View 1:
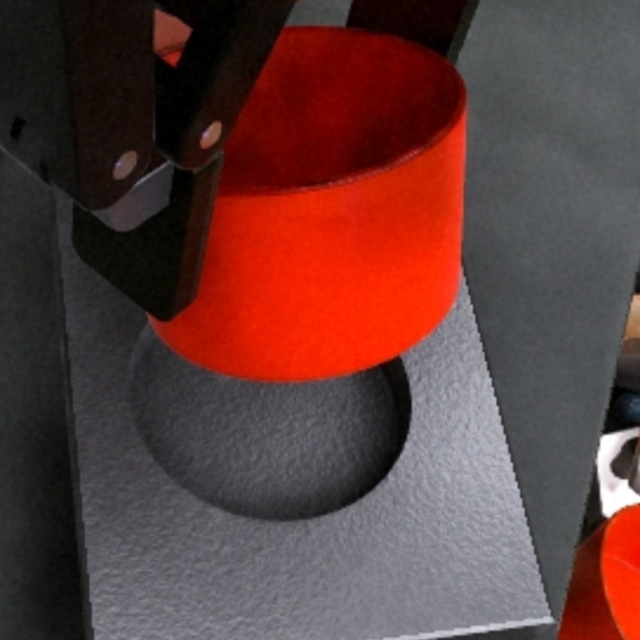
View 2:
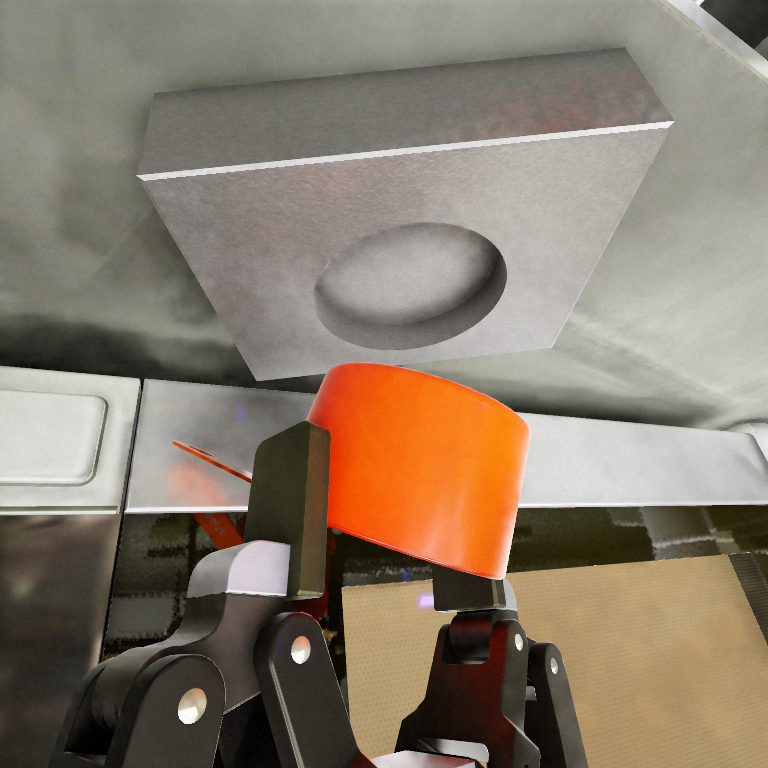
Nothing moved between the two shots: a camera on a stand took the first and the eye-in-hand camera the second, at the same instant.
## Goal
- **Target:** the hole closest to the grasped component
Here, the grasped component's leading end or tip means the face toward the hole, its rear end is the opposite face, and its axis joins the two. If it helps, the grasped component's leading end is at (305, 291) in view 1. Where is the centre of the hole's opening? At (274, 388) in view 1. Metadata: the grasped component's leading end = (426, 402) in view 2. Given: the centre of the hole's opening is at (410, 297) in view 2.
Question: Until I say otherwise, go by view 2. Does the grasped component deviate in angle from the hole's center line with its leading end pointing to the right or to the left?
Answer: Right

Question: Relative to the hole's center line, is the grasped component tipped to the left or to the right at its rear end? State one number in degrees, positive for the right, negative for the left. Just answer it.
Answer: -26.0

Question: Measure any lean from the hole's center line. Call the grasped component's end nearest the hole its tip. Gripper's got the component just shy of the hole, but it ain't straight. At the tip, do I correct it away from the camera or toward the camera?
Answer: Away

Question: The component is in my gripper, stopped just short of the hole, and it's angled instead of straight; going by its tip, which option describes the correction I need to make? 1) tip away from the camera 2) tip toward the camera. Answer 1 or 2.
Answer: 1
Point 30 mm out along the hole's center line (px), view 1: (296, 318)
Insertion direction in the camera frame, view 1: [-0.27, 0.43, 0.86]
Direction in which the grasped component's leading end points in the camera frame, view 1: [0.04, 0.74, 0.67]
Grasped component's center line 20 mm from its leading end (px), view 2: (406, 467)
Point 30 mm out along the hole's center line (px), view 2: (423, 375)
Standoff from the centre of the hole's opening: 39.0 mm
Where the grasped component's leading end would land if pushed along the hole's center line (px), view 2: (408, 297)
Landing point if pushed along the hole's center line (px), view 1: (275, 386)
